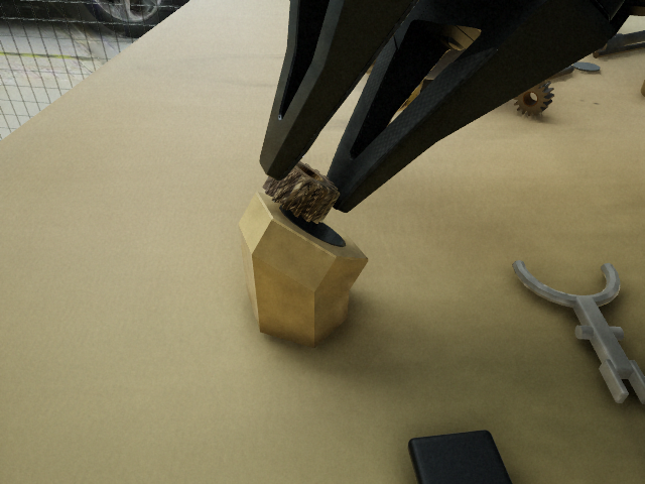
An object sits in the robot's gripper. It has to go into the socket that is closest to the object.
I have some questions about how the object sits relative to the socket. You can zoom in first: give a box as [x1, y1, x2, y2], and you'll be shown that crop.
[170, 110, 380, 320]
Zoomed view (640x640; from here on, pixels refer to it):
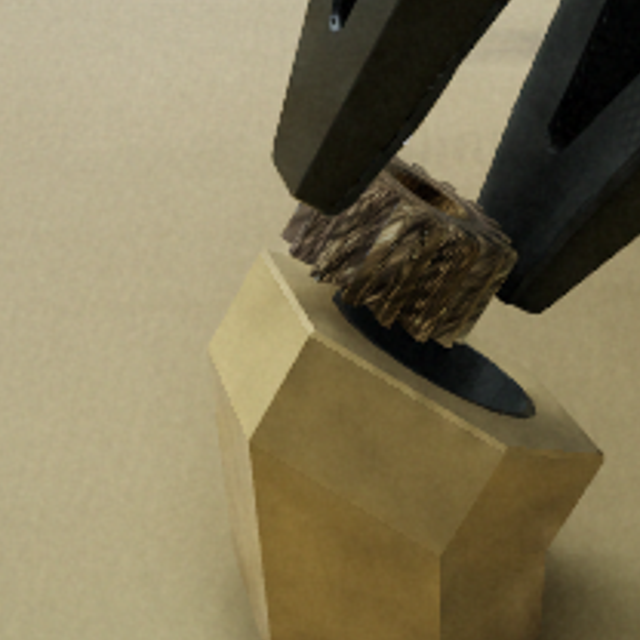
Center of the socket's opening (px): [435, 352]
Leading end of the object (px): [375, 285]
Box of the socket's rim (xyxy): [343, 295, 525, 412]
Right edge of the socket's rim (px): [526, 406]
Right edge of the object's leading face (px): [464, 341]
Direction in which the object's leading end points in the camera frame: [-0.52, 0.80, 0.31]
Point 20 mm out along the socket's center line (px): [537, 183]
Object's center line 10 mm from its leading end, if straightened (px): [425, 198]
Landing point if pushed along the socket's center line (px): [358, 314]
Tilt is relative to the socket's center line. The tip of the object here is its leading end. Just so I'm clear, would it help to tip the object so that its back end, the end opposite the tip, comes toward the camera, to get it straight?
No
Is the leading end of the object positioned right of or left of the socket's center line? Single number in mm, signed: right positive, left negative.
-8.7
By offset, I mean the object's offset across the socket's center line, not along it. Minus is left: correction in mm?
8.7 mm
